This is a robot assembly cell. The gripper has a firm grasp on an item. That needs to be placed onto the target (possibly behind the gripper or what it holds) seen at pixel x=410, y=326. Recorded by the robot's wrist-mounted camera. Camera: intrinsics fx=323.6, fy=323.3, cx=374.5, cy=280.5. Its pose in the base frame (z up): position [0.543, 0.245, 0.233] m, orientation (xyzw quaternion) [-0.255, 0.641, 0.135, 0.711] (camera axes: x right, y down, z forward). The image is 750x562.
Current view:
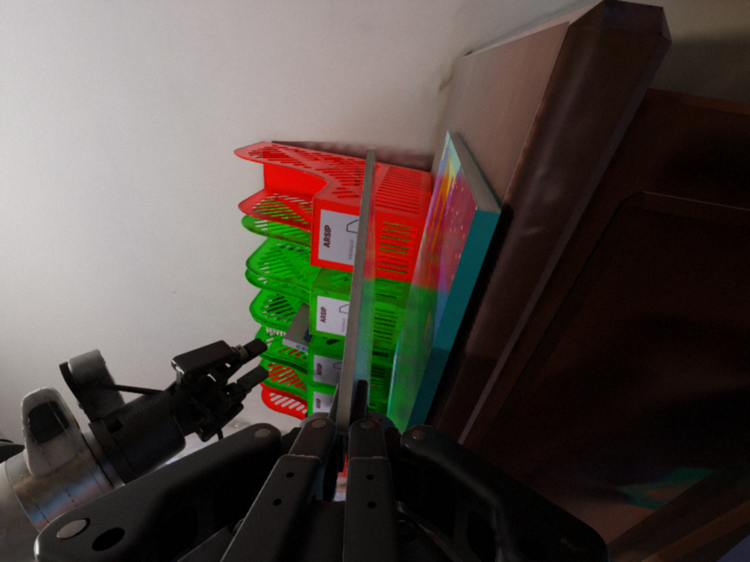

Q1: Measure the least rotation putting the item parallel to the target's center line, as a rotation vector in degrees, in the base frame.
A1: [7, 5, 0]
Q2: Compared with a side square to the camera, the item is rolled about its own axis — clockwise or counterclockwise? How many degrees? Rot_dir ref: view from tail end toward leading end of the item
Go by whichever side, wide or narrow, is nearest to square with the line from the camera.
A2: 24 deg counterclockwise
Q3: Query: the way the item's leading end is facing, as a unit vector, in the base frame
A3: [0.09, -0.11, -0.99]
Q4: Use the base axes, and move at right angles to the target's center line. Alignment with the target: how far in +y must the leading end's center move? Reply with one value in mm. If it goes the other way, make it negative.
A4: -7
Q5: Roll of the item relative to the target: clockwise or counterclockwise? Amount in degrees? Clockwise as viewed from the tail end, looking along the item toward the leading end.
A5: 24 deg clockwise
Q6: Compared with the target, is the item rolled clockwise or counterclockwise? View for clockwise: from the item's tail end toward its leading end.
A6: clockwise
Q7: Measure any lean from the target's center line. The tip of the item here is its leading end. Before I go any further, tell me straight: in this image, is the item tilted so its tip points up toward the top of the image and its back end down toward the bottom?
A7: Yes
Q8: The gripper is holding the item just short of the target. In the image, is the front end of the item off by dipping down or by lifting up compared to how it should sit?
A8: up
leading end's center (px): (369, 335)
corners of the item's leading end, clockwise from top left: (375, 147), (375, 306), (364, 470), (348, 433)
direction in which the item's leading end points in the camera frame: [1.00, 0.05, -0.03]
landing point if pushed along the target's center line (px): (408, 343)
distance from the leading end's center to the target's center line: 14 mm
